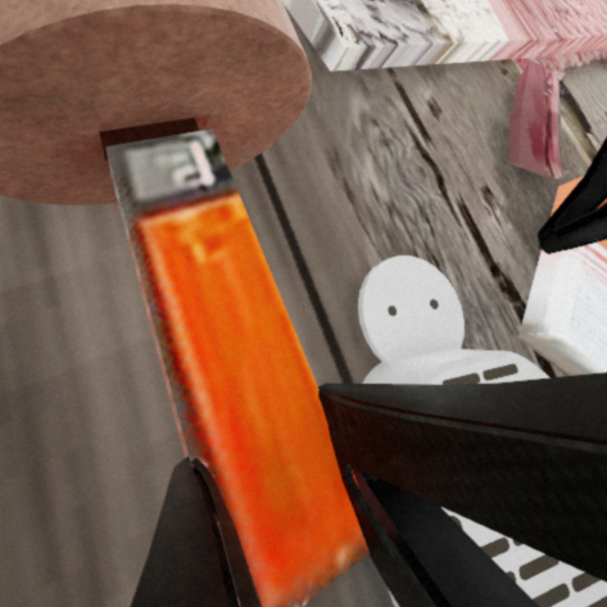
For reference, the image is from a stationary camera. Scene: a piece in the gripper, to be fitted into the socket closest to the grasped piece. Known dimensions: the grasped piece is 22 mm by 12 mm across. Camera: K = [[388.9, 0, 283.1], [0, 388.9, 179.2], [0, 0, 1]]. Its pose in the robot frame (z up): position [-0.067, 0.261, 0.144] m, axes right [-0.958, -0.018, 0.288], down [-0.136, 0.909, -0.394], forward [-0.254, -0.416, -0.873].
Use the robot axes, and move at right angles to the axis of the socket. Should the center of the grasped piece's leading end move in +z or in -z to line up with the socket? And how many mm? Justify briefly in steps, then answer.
Move right ≈ -0.2 mm, along [-0.92, -0.37, 0.13]
Move away from the camera ≈ 0.1 mm, along [-0.12, -0.05, -0.99]
z: -0.2 × 0.13 + 0.1 × -0.99 = -0.1 mm
Answer: -z, 0.1 mm
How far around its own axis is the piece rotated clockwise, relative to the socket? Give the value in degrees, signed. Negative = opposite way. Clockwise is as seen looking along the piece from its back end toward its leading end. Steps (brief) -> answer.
Across its leading end, its midline runs from x=108, y=162 to x=209, y=144
Matched to the socket, that would run from x=109, y=163 to x=209, y=143
So it's rolled about 2° clockwise
Answer: +2
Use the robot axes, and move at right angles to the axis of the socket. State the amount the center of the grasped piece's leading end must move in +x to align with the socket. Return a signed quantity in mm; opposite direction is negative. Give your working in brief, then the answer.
Move right ≈ -0.2 mm, along [-0.92, -0.37, 0.13]
Move away from the camera ≈ 0.1 mm, along [-0.12, -0.05, -0.99]
x: -0.2 × -0.92 + 0.1 × -0.12 = 0.2 mm
Answer: +0.2
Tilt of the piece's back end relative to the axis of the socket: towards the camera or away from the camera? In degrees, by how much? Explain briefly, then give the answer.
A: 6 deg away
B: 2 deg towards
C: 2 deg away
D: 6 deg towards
If it were straight, the piece would be seen about 64° from end-on
It's seen about 58° from end-on
Its back end leans 64 - 58 = 6° towards the camera, so its leading end points away from the camera
Answer: D
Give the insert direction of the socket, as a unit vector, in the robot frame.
[0.37, -0.93, 0.00]
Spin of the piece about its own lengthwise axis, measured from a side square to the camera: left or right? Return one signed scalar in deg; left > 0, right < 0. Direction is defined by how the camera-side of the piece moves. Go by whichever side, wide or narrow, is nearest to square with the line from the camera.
-11
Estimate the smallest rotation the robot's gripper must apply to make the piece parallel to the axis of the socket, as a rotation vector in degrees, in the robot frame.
[-6, -3, -1]
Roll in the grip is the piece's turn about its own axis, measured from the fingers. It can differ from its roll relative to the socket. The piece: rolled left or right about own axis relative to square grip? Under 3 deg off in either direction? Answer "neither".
neither
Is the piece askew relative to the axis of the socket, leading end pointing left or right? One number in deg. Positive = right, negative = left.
-2
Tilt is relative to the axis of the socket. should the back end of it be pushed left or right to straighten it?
left
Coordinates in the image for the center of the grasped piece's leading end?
x=161, y=153
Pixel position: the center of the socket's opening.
x=156, y=137
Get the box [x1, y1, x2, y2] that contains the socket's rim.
[98, 115, 209, 160]
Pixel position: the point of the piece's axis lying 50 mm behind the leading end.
x=240, y=387
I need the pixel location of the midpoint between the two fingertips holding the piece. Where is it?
x=266, y=462
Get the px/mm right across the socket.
4.6
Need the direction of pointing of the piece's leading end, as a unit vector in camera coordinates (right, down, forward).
[-0.39, -0.84, 0.38]
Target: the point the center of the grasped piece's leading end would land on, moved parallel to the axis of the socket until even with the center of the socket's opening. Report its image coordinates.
x=157, y=137
